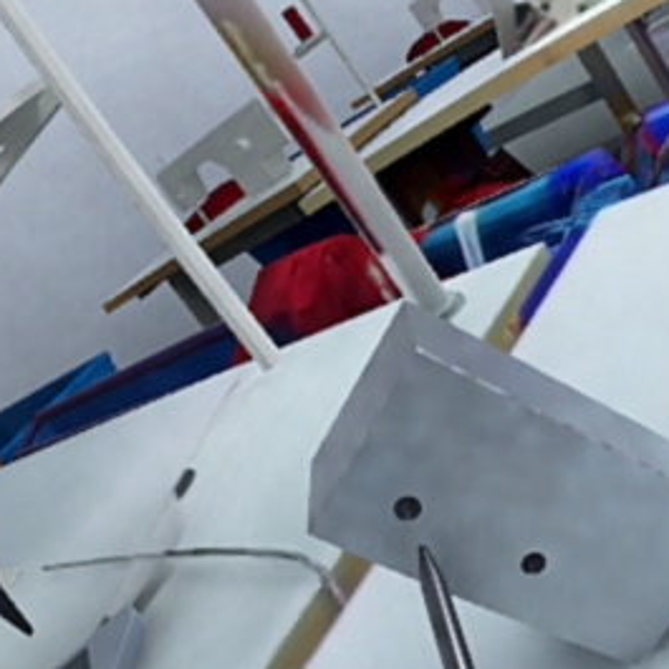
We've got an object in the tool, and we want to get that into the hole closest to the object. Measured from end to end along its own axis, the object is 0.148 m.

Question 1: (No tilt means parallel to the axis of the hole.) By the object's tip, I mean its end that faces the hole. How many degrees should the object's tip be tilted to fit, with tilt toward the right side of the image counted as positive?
4°
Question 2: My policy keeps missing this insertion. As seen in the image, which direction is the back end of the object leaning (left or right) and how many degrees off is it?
Right, 4 degrees
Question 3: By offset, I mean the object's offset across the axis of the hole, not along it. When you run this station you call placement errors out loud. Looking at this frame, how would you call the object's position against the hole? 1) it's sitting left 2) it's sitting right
2
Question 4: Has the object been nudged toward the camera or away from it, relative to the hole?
Away from it
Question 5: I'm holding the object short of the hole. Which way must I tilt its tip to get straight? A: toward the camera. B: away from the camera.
B
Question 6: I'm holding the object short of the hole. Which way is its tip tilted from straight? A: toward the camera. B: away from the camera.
A
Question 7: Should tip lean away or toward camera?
away
